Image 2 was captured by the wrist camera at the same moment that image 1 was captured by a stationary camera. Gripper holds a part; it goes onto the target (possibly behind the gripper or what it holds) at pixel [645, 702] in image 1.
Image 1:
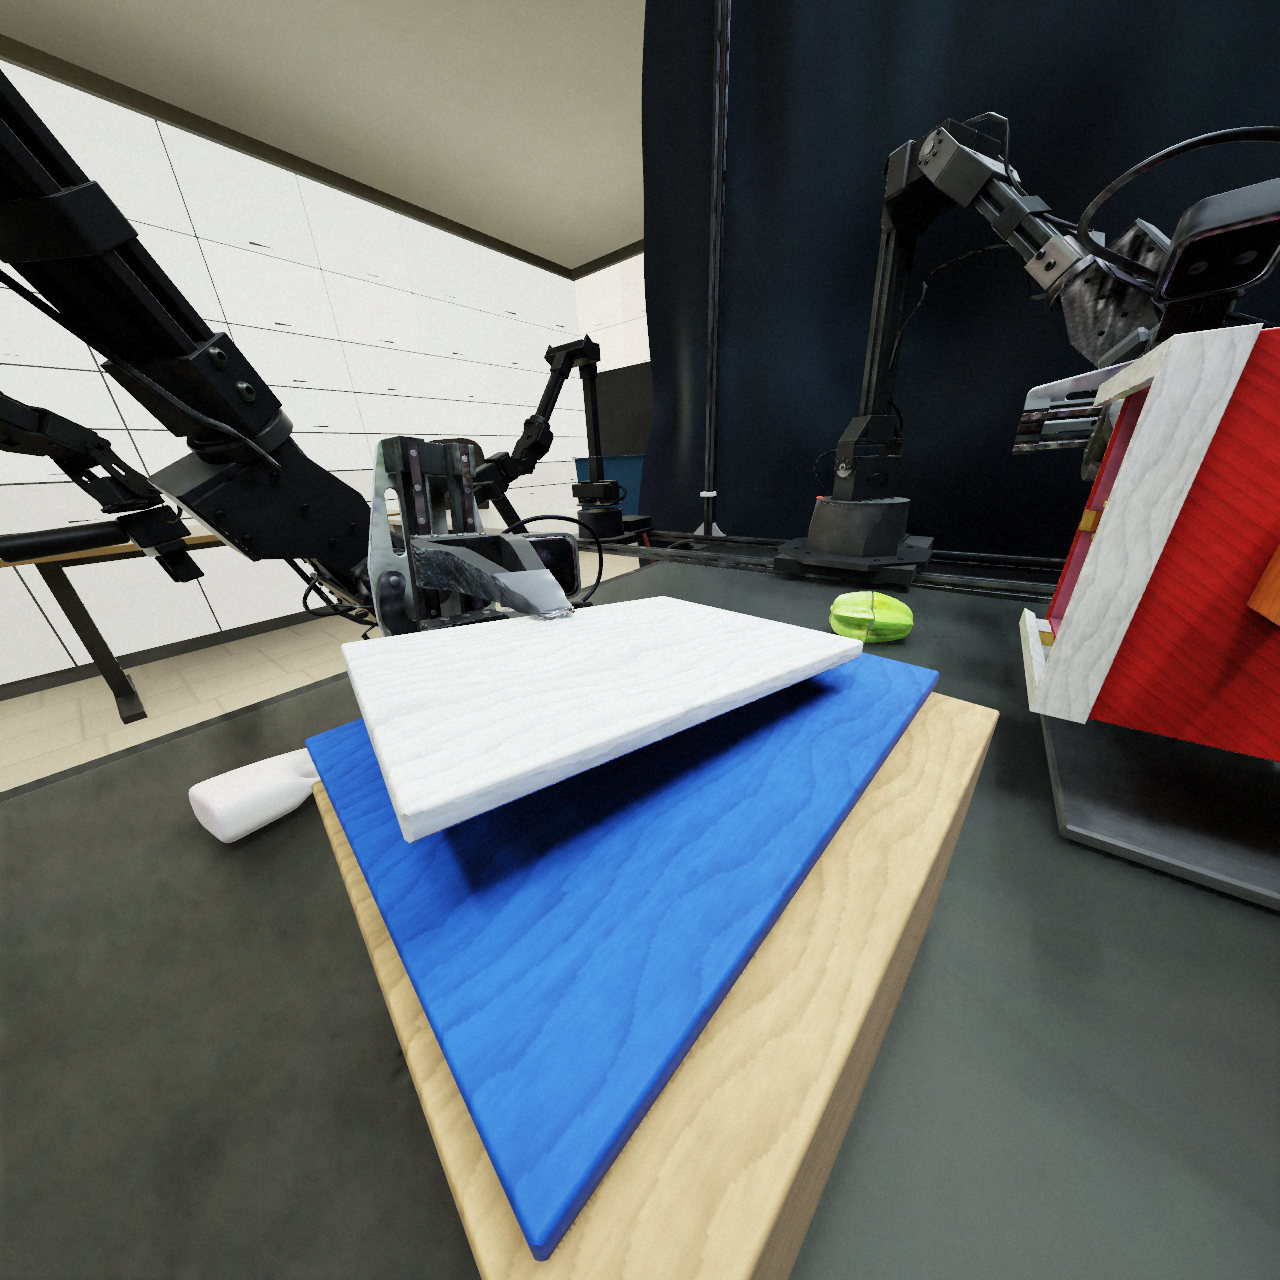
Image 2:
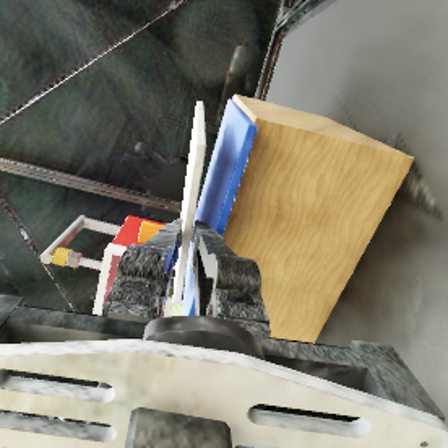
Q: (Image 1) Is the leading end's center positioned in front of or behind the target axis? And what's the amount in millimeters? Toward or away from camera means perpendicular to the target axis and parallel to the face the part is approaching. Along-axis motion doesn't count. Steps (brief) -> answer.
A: Image 1: leading end at (607, 659), target at (645, 702)
Image 2: leading end at (192, 195), target at (208, 200)
Let g be the gap along the axis, d the offset away from image 1's camera, and s the offset to the right in image 1
s ≈ -11.1 mm
In image 1 it looks 13.9 mm out along the axis: 0.85 g + 0.52 d + 0.02 s = 13.9
In image 2 it looks -1.1 mm across the axis (down is positive): 0.93 d + 0.37 s = -1.1
Solving: g = 14.6 mm, d = 3.2 mm
Final answer: Behind, 3.2 mm
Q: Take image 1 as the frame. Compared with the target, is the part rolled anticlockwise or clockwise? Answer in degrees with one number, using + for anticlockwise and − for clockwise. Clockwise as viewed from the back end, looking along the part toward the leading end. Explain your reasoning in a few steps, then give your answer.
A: Across its leading end, its midline runs from (362, 719) to (741, 627)
Matched to the target, that would run from (370, 732) to (726, 623)
So it's rolled about 7° clockwise
Final answer: -7
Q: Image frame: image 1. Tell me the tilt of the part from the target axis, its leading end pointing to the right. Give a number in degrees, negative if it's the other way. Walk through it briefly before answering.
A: Leading end at (607, 659)
10 mm back along its center line: (607, 629)
If it were straight, that would be at (605, 630)
The difference has a component of 1.9 px to the right
At about 3.22 px/mm, that's 1.9 / 3.22 = 0.6 mm
Its back end leans asin(0.6 / 10) = 3° that way, so its leading end points to the left
Final answer: -3
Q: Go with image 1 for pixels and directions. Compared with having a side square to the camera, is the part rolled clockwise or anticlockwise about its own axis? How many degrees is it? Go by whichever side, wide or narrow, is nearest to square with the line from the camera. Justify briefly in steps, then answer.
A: Across its leading end, its midline runs from (362, 719) to (741, 627)
Square to the camera, that would run from (390, 664) to (809, 655)
So it's rolled about 34° anticlockwise
Final answer: Anticlockwise, 34°
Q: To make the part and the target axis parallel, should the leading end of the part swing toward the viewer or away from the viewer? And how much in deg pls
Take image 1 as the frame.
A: Away, 6°
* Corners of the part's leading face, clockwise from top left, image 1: (343, 661), (663, 607), (862, 658), (407, 850)
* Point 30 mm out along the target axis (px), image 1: (641, 615)
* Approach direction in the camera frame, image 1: [0.05, 0.92, 0.39]
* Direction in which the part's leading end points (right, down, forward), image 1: [0.00, 0.96, 0.29]
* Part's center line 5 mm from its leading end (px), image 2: (186, 194)
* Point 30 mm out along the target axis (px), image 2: (174, 191)
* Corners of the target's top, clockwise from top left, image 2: (228, 98), (248, 123), (179, 342), (189, 235)
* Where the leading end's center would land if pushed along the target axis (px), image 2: (210, 199)
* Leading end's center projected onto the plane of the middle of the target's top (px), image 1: (611, 699)
